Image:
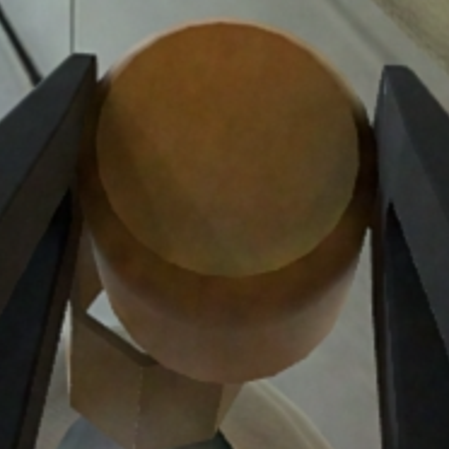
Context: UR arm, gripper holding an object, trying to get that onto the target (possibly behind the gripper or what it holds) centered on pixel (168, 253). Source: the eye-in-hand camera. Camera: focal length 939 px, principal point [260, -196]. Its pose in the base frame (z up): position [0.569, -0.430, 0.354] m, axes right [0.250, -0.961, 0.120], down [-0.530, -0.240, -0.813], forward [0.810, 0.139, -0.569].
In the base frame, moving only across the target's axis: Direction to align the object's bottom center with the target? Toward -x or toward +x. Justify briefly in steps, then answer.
Move to the right ≈ -7.3 mm, along [0.17, -0.99, 0.00]
Move further from the camera ≈ -0.8 mm, along [0.99, 0.17, 0.00]
x: -7.3 × 0.17 + -0.8 × 0.99 = -2.0 mm
So: -x
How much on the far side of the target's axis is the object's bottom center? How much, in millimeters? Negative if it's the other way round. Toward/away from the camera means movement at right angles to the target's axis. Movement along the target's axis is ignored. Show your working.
Bottom at [227, 236], target at [168, 253]
Gap along the axis ≈ 4.7 mm
Pushed straight on, it lands at [223, 256]
Its miss has a component of 5.9 px further from the camera
Scale that way ≈ 7.28 px/mm
Offset = 5.9 / 7.28 = 0.8 mm
So: 0.8
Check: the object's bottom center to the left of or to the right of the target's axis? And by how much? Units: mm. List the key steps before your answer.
Bottom at [227, 236], target at [168, 253]
Gap along the axis ≈ 4.7 mm
Pushed straight on, it lands at [223, 256]
Its miss has a component of 55.1 px to the right
Scale that way ≈ 7.52 px/mm
Offset = 55.1 / 7.52 = 7.3 mm
So: Right, 7.3 mm
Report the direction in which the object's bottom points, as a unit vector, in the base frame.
[0.18, 0.01, -0.98]
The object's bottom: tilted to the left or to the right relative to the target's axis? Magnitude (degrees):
Right, 1 deg
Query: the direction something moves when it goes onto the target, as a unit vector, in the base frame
[0.00, 0.00, -1.00]
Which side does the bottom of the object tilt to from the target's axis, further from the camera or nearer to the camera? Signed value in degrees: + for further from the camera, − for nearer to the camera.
11
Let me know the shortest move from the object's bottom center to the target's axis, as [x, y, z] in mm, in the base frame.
[-2.0, 7.1, 0.0]
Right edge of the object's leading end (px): [356, 255]
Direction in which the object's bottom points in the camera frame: [-0.09, 0.70, 0.71]
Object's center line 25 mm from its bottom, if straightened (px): [248, 117]
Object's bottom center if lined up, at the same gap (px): [170, 234]
